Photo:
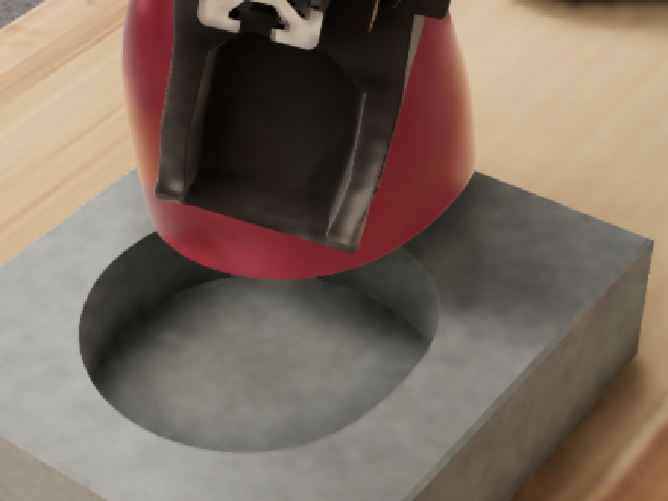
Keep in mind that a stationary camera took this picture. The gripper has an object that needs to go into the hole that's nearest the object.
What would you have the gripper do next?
Tilt the object's top 5° to the right and 3° nearer to the camera, pivoting on its lower end. Shift the object 7 mm to the left and 20 mm nearer to the camera. Then push it straight in.
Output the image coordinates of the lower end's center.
(309, 176)
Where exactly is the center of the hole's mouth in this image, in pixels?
(257, 318)
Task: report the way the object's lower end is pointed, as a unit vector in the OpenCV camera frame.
[0.15, 0.76, 0.63]
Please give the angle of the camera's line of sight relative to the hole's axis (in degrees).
48
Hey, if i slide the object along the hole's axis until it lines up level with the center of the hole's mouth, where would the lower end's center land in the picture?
(310, 211)
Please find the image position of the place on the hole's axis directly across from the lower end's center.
(255, 282)
